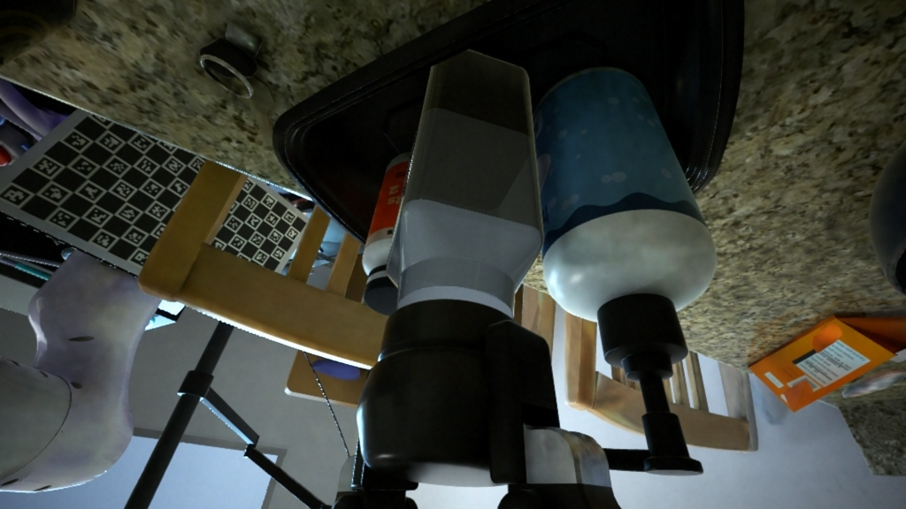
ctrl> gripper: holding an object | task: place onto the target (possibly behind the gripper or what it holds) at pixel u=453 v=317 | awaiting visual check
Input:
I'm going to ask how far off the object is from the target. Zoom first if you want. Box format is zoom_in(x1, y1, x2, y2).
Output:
zoom_in(270, 179, 600, 509)
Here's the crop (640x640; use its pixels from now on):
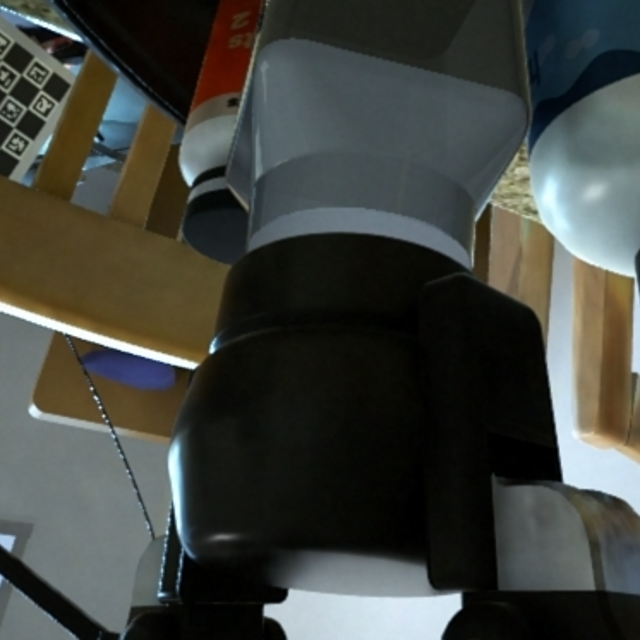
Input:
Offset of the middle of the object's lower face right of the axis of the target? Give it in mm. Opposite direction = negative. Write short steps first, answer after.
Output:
Leading end at [356, 300], target at [356, 268]
Gap along the axis ≈ 6.4 mm
Pushed straight on, it lands at [359, 268]
Its miss has a component of 2.3 px right
Scale that way ≈ 5.42 px/mm
Offset = 2.3 / 5.42 = 0.4 mm
Answer: 0.4
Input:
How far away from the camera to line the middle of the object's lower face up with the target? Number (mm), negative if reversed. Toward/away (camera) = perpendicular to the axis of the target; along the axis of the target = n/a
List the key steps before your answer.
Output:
Leading end at [356, 300], target at [356, 268]
Gap along the axis ≈ 6.4 mm
Pushed straight on, it lands at [359, 268]
Its miss has a component of 0.3 px towards the camera
Scale that way ≈ 2.37 px/mm
Offset = 0.3 / 2.37 = 0.1 mm
Answer: 0.1
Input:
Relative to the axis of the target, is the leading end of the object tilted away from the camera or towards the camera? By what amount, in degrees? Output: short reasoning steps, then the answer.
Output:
Leading end at [356, 300]
30 mm back along its center line: [340, 480]
If it were straight, that would be at [340, 483]
The difference has a component of 2.4 px towards the camera
At about 1.21 px/mm, that's 2.4 / 1.21 = 2.0 mm
Its back end leans asin(2.0 / 30) = 4° that way, so its leading end points away from the camera
Answer: Away, 4 deg
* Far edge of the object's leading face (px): [351, 353]
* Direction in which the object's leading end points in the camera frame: [0.08, -0.77, 0.63]
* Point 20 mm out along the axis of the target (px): [347, 377]
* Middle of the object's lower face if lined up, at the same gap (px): [354, 300]
